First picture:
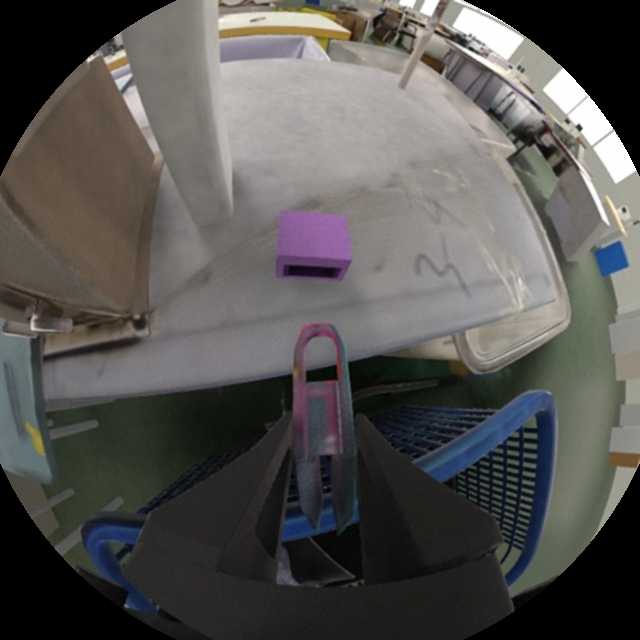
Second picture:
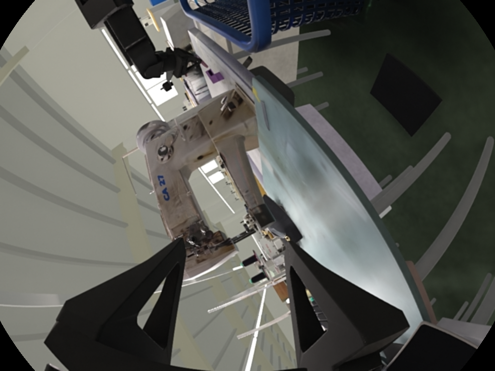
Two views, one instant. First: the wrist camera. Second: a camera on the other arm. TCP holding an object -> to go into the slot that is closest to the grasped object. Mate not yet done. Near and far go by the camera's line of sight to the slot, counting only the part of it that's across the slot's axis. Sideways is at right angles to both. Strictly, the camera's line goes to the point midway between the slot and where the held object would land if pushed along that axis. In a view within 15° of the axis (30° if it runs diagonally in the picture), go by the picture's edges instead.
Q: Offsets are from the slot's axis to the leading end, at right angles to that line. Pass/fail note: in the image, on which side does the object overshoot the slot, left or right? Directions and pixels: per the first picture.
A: Right
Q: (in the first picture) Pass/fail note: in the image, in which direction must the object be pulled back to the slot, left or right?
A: Left
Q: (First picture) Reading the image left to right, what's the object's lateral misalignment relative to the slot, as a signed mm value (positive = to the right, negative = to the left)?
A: +2.3 mm
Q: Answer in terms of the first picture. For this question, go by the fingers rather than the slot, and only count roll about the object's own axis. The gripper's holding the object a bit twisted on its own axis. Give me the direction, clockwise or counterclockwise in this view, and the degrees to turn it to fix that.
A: Clockwise, 7°
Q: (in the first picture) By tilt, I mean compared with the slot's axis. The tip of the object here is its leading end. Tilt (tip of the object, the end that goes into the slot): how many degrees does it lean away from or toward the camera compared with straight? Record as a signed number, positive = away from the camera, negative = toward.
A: 8°
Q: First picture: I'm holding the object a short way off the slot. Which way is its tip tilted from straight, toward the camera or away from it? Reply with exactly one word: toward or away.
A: away
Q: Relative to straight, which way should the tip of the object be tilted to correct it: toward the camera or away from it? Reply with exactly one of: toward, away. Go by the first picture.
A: toward
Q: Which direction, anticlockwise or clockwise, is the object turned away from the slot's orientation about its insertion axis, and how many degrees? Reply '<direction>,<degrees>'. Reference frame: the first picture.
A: anticlockwise,18
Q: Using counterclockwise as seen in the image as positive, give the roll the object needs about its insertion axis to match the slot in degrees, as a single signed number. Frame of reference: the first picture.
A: -18
